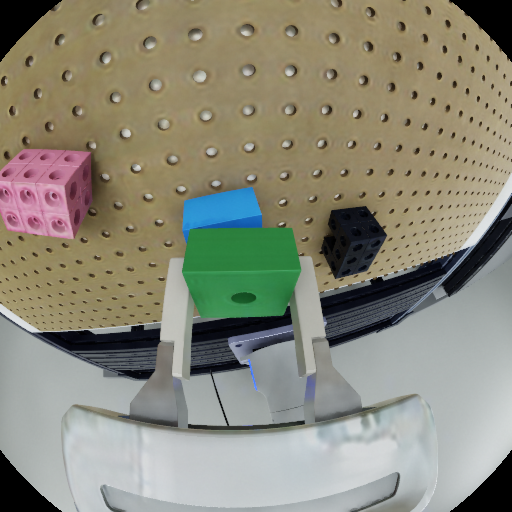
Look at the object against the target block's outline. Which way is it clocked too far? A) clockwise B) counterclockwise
A
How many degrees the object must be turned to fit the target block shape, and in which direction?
5° counterclockwise
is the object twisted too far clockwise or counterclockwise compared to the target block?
clockwise
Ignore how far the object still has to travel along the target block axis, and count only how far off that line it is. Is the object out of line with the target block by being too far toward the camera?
Yes
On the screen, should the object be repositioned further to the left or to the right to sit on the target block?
It should be repositioned further to the left.
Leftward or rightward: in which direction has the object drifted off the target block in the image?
Rightward
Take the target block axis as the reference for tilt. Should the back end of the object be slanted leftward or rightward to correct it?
It should be slanted rightward.
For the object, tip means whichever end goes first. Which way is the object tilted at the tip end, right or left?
Right
